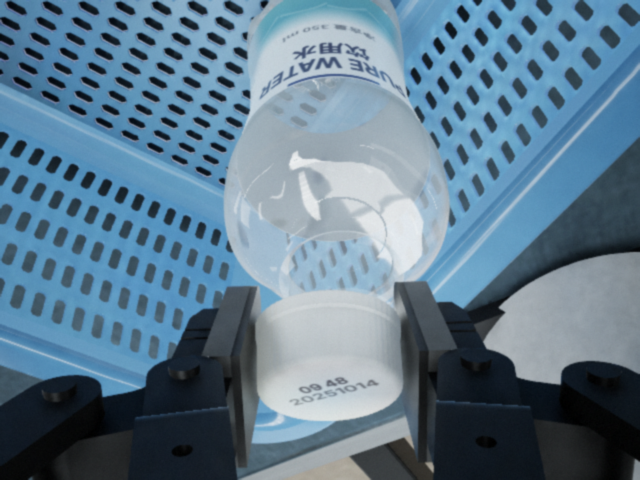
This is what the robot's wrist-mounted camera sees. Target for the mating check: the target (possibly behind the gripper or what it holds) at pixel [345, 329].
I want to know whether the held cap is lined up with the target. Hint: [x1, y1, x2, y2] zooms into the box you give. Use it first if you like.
[200, 210, 460, 470]
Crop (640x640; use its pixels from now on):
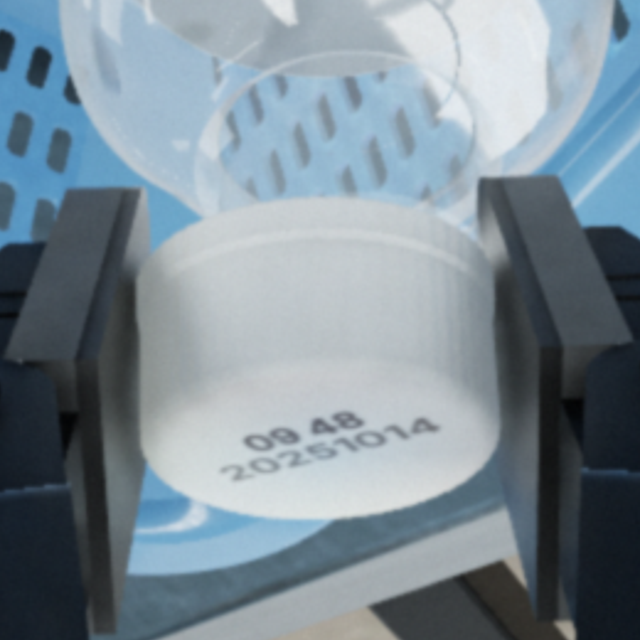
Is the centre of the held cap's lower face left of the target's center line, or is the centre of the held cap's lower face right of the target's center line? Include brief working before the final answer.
Leading end at [314, 290], target at [357, 293]
Gap along the axis ≈ 5.7 mm
Pushed straight on, it lands at [312, 243]
Its miss has a component of 42.0 px left
Scale that way ≈ 11.27 px/mm
Offset = 42.0 / 11.27 = 3.7 mm
So: Left
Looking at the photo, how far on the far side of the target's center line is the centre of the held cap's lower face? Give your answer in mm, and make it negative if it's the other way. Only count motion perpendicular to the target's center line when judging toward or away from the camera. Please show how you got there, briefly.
Leading end at [314, 290], target at [357, 293]
Gap along the axis ≈ 5.7 mm
Pushed straight on, it lands at [312, 243]
Its miss has a component of 52.0 px towards the camera
Scale that way ≈ 7.97 px/mm
Offset = 52.0 / 7.97 = 6.5 mm
So: -6.5
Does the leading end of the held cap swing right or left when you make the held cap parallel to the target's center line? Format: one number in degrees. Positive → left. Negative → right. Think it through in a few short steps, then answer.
Leading end at [314, 290]
10 mm back along its center line: [318, 398]
If it were straight, that would be at [318, 380]
The difference has a component of 1.2 px left
At about 12.31 px/mm, that's 1.2 / 12.31 = 0.1 mm
Its back end leans asin(0.1 / 10) = 1° that way, so its leading end points right
So: 1
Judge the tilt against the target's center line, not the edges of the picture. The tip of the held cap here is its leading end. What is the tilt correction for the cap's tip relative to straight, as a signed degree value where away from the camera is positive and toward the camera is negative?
+15°
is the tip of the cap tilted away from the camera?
no
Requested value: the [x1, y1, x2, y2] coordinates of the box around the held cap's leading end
[134, 194, 493, 372]
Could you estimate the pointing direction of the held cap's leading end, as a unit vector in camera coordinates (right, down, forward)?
[-0.03, -0.81, 0.59]
